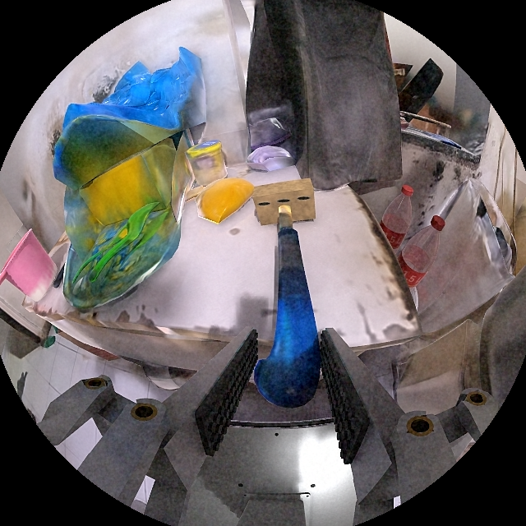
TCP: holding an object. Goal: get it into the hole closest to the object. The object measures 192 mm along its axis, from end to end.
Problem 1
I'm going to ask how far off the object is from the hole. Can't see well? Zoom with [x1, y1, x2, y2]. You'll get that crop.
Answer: [230, 150, 330, 250]
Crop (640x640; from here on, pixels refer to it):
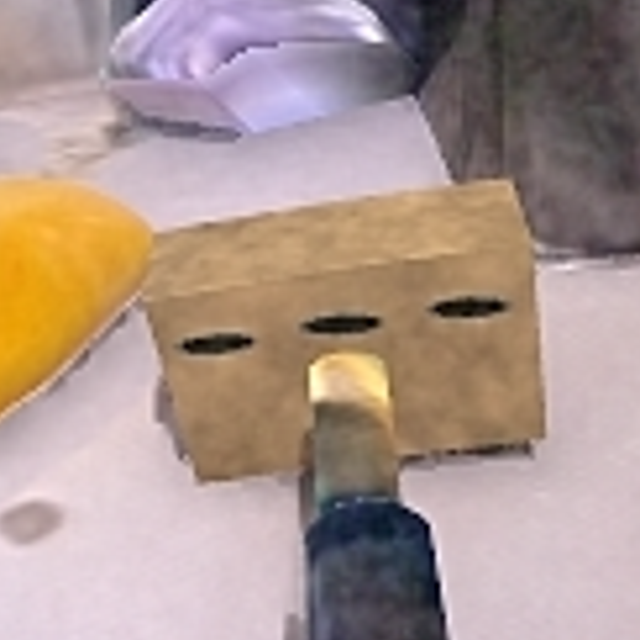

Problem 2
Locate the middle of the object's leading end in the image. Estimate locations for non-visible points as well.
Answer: (346, 353)

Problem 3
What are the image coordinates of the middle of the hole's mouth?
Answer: (342, 324)

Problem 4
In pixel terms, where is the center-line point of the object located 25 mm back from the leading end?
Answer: (353, 431)

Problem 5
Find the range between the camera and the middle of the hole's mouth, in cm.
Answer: 23.7 cm

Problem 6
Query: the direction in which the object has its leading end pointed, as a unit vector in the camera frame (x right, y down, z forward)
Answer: [0.04, -0.73, 0.68]

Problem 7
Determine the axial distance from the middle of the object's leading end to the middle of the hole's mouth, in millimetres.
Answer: 17.2

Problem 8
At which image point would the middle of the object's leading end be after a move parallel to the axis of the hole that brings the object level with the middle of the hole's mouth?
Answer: (342, 304)

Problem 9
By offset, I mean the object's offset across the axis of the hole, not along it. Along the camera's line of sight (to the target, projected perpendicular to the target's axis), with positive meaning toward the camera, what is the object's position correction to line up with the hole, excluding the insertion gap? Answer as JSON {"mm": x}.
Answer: {"mm": -4.6}

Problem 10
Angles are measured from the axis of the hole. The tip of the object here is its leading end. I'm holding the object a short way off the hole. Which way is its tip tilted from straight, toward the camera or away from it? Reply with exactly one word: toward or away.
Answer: away

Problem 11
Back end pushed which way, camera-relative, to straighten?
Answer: Away from the camera.
